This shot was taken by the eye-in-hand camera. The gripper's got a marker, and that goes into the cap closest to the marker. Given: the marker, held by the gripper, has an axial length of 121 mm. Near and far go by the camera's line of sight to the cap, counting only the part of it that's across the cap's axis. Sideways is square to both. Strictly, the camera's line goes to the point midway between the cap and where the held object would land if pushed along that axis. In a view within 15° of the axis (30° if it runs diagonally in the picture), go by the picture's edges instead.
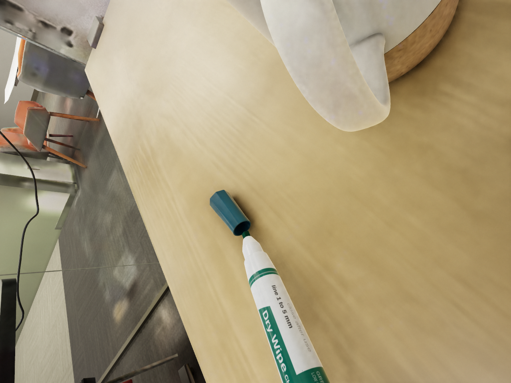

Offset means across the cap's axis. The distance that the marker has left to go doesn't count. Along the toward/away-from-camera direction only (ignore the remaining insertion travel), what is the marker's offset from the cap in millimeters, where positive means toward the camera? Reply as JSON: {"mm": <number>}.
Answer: {"mm": 2.5}
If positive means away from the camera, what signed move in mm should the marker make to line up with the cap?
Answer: +2.5 mm
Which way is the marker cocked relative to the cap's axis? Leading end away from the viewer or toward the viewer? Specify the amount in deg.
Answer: away, 10°
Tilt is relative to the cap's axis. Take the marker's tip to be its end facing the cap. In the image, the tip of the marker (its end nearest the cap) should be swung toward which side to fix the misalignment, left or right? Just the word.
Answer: left
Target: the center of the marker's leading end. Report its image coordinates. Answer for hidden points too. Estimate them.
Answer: [245, 231]
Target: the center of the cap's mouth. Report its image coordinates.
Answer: [242, 228]
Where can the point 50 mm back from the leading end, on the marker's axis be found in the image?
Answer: [272, 297]
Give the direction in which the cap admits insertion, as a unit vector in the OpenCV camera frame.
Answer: [-0.55, -0.58, 0.60]
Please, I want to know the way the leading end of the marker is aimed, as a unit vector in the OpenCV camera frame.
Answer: [-0.32, -0.59, 0.74]
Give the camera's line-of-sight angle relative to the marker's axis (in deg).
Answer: 49°
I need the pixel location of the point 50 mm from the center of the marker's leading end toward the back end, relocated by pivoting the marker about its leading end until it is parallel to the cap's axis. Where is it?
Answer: [292, 291]
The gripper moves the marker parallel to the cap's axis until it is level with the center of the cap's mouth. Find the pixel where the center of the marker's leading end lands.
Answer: [241, 226]
